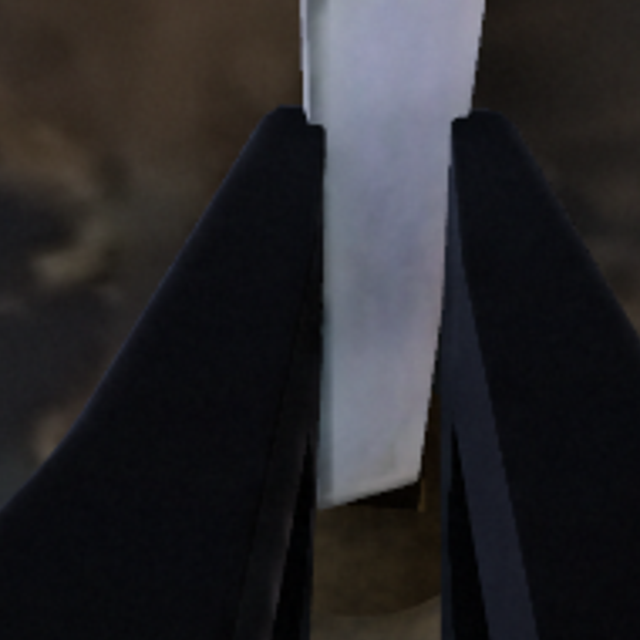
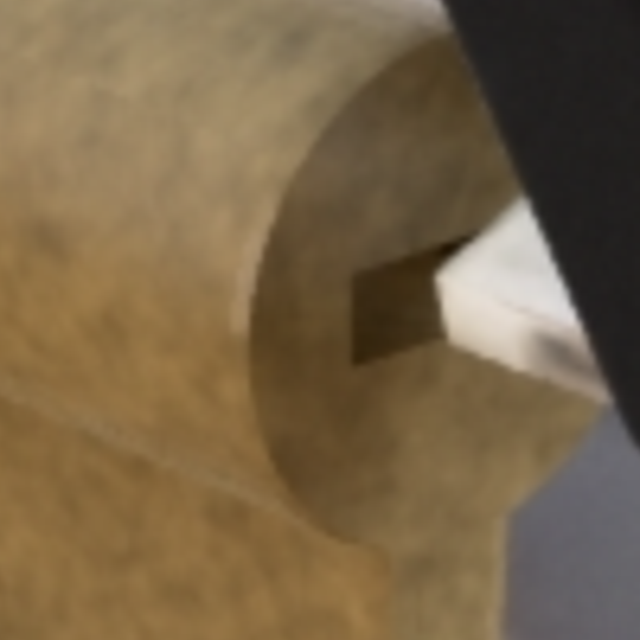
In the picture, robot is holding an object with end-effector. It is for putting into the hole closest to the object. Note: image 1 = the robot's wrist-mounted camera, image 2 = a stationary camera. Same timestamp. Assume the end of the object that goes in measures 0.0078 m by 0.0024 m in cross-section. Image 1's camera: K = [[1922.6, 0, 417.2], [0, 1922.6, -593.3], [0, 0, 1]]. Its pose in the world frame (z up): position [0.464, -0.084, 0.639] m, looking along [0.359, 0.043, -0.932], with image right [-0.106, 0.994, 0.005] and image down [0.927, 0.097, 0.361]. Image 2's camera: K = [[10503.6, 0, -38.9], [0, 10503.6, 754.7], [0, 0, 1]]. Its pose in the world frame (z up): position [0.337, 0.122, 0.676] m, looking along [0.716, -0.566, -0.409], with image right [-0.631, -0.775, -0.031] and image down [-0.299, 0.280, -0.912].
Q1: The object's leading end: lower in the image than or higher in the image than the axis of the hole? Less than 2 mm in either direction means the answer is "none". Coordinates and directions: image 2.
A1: none
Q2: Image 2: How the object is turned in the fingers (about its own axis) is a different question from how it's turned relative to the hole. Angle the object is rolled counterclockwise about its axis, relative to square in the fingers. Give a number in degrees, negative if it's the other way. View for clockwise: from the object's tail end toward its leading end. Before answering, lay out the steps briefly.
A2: Across its leading end, its midline runs from (473, 223) to (486, 291)
Square in the fingers, that would run from (478, 220) to (480, 294)
So it's rolled about 11° counterclockwise
Final answer: 11
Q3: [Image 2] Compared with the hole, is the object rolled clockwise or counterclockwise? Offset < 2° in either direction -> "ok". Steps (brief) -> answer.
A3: Across its leading end, its midline runs from (473, 223) to (486, 291)
Matched to the hole, that would run from (478, 220) to (480, 294)
So it's rolled about 12° counterclockwise
Final answer: Counterclockwise
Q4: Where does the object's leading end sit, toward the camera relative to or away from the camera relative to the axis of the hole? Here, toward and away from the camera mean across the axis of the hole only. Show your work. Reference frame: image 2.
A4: Image 2: leading end at (479, 257), hole at (454, 287)
Image 1: leading end at (363, 485), hole at (352, 481)
Let g be the gap along the axis, d the offset away from image 2's camera, and s the offset downward in image 2
s ≈ -1.1 mm
In image 2 it looks 0.4 mm out along the axis: 0.72 g + 0.7 d = 0.4
In image 1 it looks 0.6 mm across the axis (right is positive): -0.9 d + 0.44 s = 0.6
Solving: g = 1.7 mm, d = -1.2 mm
Final answer: Toward
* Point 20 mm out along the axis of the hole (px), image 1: (387, 218)
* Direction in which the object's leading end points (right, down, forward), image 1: [-0.05, 0.92, 0.38]
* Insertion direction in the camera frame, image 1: [-0.11, 0.93, 0.36]
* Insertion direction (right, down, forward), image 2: [-0.63, -0.30, 0.72]
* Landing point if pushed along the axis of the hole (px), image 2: (441, 242)
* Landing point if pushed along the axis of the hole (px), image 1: (360, 506)
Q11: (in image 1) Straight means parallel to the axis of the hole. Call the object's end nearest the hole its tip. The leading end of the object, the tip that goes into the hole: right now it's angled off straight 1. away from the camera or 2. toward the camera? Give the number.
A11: 1
